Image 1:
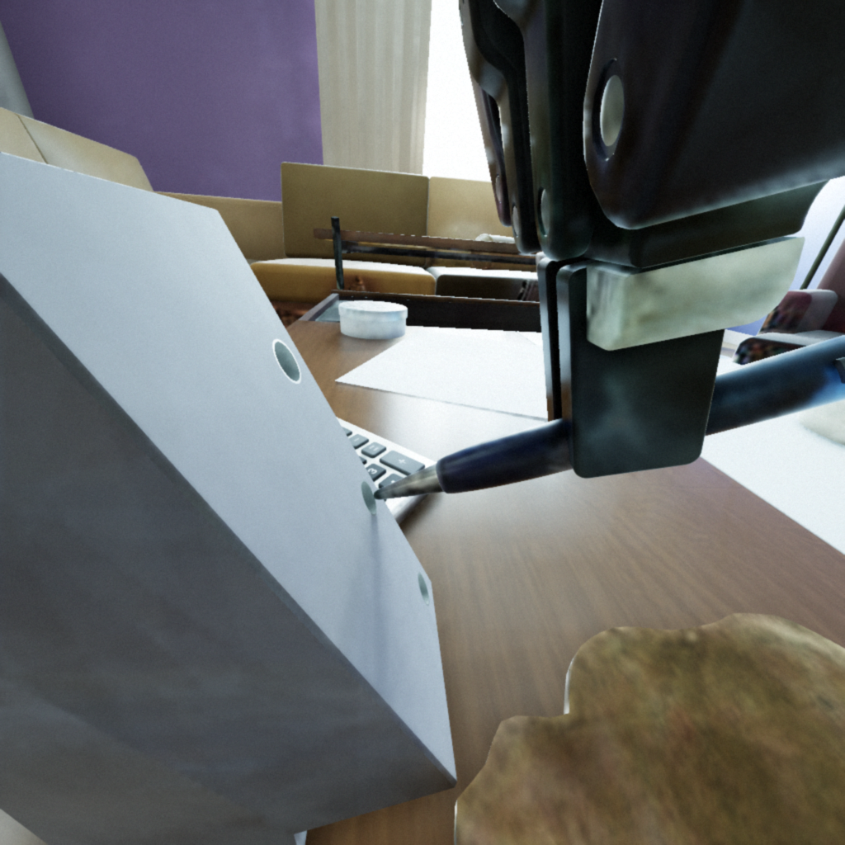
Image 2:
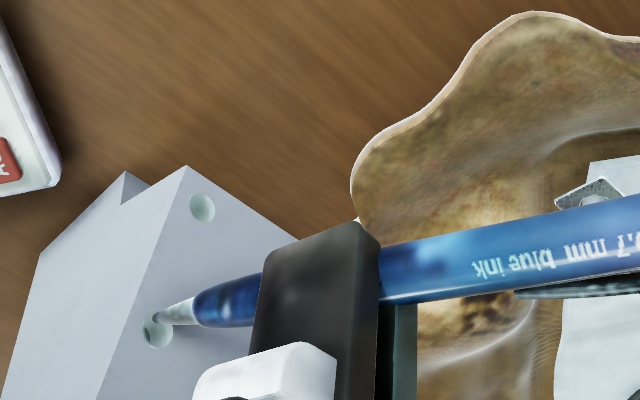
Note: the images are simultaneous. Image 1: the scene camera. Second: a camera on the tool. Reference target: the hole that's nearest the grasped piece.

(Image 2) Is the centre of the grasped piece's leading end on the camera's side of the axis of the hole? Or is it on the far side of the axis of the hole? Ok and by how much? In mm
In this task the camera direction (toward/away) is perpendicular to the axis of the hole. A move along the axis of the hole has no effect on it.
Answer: 0.4 mm to the camera's side

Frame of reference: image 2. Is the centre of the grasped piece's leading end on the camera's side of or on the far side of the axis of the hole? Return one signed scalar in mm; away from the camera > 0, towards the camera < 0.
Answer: -0.4

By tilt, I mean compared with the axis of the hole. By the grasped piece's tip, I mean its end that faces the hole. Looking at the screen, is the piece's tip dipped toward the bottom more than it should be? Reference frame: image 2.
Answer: No

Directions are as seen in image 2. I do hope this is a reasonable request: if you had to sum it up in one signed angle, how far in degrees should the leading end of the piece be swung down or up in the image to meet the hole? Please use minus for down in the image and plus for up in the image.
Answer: -7°

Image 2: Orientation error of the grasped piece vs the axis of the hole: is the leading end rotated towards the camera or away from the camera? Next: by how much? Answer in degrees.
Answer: 6° towards

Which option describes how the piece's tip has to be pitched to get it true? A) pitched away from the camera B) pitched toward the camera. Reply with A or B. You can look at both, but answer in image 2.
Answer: A

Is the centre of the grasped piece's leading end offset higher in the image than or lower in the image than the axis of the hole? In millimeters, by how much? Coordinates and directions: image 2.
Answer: 2.8 mm higher

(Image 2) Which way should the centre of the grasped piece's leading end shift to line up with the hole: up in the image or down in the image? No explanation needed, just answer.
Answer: Down
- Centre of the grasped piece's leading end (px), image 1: [374, 496]
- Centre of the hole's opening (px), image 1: [369, 497]
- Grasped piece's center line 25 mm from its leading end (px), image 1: [475, 467]
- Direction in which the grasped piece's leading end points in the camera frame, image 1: [-0.92, 0.30, 0.24]
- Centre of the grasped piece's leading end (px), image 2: [153, 318]
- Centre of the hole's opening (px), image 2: [158, 330]
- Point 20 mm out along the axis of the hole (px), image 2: [208, 312]
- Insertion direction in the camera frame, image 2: [-0.67, 0.31, 0.67]
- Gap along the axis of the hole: 0.4 mm
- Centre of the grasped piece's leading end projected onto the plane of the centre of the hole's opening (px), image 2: [152, 319]
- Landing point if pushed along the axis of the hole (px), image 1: [372, 496]
